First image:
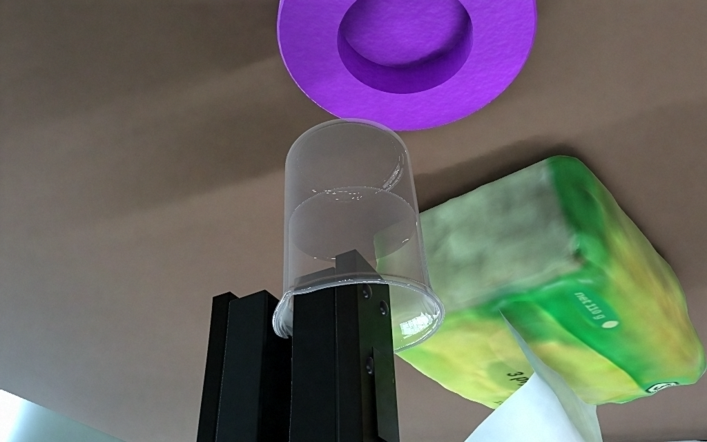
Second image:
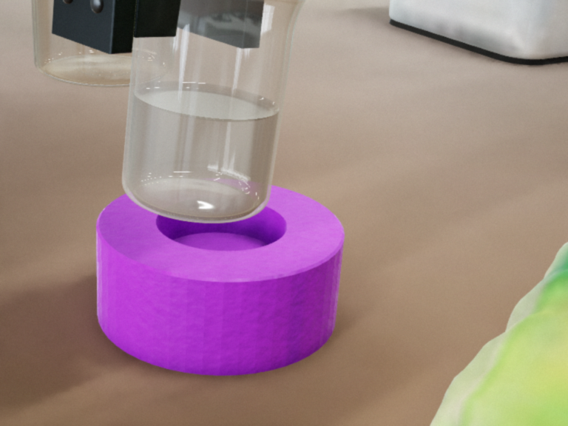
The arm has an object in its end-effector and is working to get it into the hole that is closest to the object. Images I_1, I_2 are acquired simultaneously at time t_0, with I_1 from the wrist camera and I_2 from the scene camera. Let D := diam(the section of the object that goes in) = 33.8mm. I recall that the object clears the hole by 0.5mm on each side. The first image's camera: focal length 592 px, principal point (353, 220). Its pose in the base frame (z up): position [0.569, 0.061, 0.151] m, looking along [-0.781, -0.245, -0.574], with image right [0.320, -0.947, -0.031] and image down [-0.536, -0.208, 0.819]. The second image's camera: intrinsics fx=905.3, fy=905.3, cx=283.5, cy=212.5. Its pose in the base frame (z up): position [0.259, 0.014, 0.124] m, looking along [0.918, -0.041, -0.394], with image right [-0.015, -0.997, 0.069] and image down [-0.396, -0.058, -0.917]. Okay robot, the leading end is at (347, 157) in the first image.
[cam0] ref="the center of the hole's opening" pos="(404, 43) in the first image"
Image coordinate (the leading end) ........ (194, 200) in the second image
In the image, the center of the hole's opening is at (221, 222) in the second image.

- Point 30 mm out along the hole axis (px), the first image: (407, 128)
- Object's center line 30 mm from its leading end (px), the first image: (353, 248)
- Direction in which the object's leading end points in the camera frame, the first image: [-0.06, -0.80, 0.60]
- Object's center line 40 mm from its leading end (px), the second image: (215, 26)
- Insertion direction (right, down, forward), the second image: [-0.07, 0.92, 0.39]
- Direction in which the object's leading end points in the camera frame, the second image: [-0.14, 0.93, 0.34]
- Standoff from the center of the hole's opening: 17.5 mm
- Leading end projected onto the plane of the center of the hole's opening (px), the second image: (192, 268)
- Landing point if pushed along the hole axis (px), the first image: (349, 111)

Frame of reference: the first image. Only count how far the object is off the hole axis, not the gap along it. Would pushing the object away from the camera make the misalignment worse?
Yes

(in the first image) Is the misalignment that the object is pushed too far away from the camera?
Yes

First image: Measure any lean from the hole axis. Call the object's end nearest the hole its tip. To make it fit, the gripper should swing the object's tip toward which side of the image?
Right

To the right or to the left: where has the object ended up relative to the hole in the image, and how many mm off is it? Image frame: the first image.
To the left, 14.7 mm

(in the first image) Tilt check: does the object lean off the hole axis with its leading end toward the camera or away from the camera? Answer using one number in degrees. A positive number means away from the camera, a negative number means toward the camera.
2

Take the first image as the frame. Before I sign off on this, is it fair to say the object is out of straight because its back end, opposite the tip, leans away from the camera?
No
